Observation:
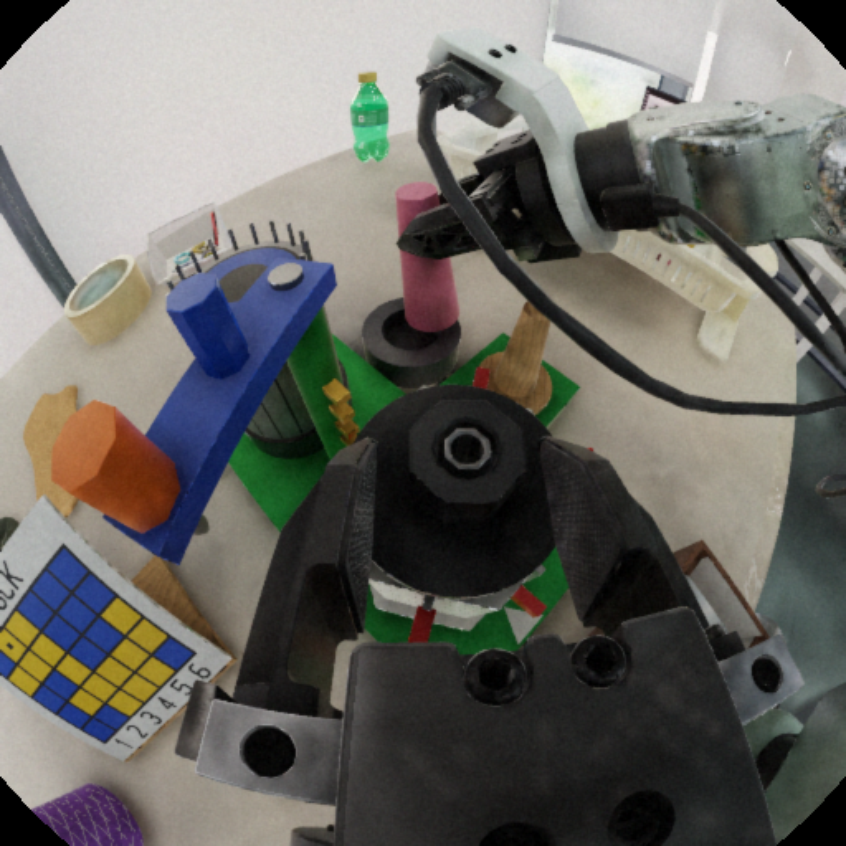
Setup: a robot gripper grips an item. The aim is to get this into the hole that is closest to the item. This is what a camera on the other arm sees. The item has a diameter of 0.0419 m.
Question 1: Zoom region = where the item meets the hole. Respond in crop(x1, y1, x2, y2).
crop(310, 180, 540, 410)
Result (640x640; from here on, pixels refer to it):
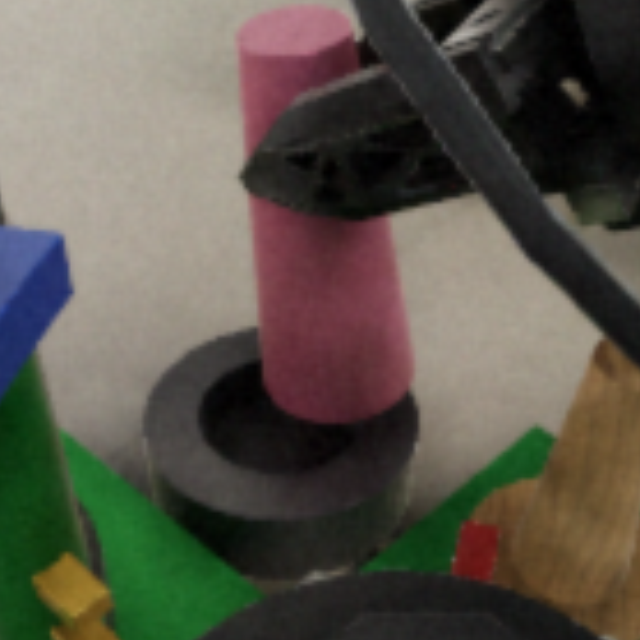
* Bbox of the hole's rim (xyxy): [198, 358, 363, 473]
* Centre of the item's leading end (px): x=339, y=367
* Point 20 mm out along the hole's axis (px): x=279, y=358
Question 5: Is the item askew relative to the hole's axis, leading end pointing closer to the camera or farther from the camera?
Farther
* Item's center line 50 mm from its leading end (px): x=320, y=224
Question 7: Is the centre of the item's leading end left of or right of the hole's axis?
Right
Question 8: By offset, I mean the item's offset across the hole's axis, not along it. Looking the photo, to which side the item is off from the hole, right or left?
Right
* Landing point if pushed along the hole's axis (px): x=338, y=386
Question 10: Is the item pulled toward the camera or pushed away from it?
pushed
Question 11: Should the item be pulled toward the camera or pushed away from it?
pulled
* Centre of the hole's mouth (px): x=280, y=412
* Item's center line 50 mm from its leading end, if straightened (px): x=345, y=217
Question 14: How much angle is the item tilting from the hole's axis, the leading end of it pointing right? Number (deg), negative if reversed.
6.8
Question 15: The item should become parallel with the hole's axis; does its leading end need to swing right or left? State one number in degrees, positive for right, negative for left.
-6.8
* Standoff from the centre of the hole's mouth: 7.2 mm
